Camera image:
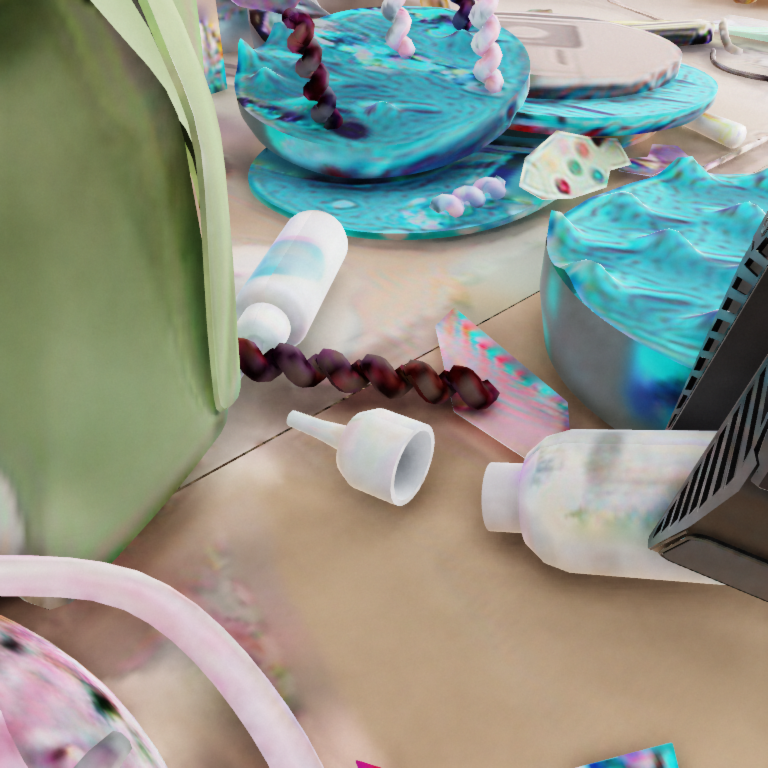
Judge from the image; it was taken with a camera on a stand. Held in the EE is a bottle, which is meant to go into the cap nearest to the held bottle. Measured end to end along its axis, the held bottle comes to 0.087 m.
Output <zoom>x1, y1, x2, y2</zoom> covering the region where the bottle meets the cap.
<zoom>330, 330, 700, 700</zoom>
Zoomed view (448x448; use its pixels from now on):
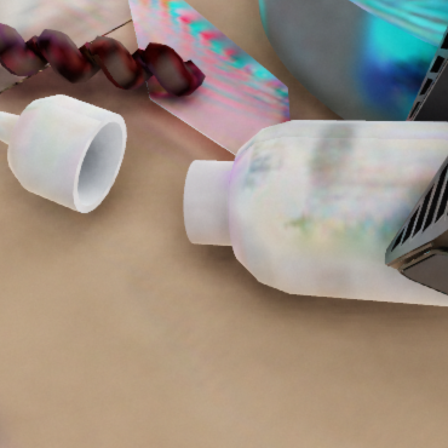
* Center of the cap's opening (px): (100, 163)
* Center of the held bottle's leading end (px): (195, 201)
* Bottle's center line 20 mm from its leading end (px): (303, 206)
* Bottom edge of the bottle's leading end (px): (193, 243)
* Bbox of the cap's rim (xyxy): [77, 122, 122, 205]
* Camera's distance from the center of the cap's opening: 19.0 cm
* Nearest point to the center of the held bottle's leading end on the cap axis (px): (184, 196)
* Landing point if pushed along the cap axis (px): (114, 170)
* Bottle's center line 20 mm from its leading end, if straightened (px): (296, 240)
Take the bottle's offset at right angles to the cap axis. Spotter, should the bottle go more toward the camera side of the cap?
Yes
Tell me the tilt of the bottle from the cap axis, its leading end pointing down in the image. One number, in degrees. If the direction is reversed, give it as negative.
18
